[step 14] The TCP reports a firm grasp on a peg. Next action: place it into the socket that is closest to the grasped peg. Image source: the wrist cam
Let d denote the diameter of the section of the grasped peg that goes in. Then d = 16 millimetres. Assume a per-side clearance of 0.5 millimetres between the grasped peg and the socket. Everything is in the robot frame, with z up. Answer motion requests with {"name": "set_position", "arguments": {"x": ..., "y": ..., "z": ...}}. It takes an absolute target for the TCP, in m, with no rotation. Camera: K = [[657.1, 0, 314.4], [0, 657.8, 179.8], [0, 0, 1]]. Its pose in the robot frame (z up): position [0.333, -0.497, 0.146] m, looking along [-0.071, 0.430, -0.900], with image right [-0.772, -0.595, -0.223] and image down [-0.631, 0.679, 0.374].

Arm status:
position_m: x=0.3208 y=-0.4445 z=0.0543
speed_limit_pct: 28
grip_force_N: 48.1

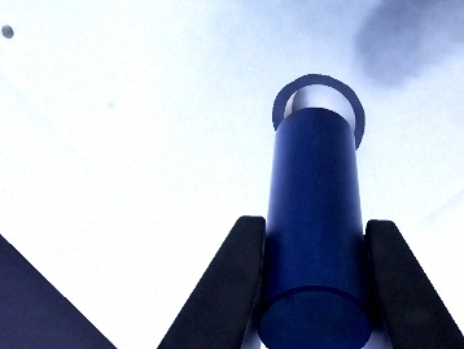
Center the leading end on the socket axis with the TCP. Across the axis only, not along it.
{"name": "set_position", "arguments": {"x": 0.3223, "y": -0.4402, "z": 0.0543}}
